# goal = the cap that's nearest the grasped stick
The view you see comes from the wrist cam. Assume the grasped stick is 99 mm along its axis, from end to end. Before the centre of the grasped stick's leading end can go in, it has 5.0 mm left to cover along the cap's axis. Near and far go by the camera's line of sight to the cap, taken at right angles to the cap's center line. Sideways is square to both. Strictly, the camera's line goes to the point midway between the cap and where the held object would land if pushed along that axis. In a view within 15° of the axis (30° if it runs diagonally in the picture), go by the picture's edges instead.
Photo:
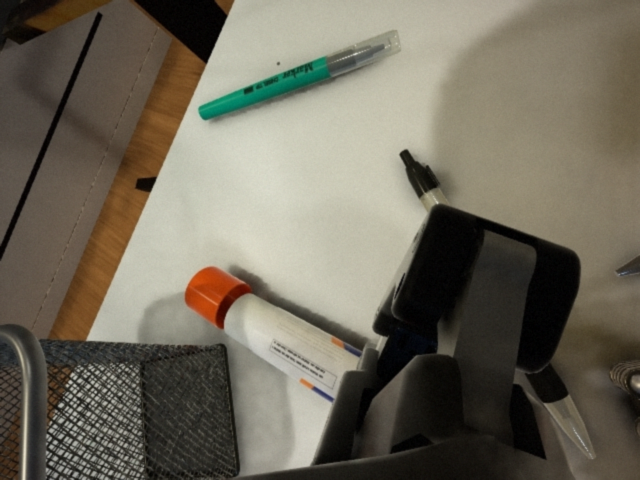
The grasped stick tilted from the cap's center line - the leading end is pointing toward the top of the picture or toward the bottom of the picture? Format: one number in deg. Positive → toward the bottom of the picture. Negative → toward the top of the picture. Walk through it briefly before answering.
Leading end at [241, 314]
50 mm back along its center line: [317, 359]
If it were straight, that would be at [317, 362]
The difference has a component of 2.8 px toward the top of the picture
At about 2.2 px/mm, that's 2.8 / 2.2 = 1.3 mm
Its tail end leans asin(1.3 / 50) = 1° that way, so its leading end points toward the bottom of the picture
Final answer: 1

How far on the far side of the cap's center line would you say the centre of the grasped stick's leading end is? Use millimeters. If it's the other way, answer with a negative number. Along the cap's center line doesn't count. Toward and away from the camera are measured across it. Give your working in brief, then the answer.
Leading end at [241, 314], cap at [234, 306]
Gap along the axis ≈ 5.0 mm
Pushed straight in, it lands at [235, 310]
Its miss has a component of 2.4 px further from the camera
Scale that way ≈ 0.99 px/mm
Offset = 2.4 / 0.99 = 2.4 mm
Final answer: 2.4

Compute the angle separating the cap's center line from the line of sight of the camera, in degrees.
57 degrees

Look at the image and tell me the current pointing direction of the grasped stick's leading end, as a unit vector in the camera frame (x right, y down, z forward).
[-0.82, -0.32, 0.48]

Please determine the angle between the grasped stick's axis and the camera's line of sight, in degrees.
56 degrees

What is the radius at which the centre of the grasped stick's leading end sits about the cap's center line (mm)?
3.0 mm
